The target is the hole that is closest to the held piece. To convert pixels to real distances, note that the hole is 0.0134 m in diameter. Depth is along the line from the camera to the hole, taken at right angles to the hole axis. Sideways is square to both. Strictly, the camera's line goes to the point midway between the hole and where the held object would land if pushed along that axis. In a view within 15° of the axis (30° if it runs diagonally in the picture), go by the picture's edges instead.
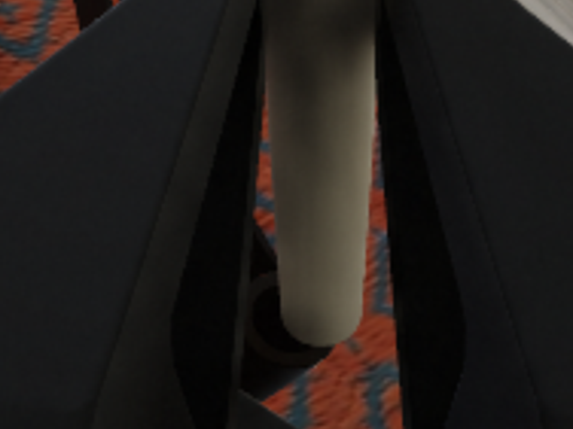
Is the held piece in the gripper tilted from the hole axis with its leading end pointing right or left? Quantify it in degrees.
right, 18 degrees

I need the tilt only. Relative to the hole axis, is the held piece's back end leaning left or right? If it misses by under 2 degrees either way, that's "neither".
left
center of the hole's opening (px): x=288, y=319
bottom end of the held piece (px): x=321, y=312
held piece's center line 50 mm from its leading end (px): x=321, y=158
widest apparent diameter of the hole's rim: 77 px
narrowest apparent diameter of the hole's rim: 63 px
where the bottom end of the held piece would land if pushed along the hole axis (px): x=306, y=325
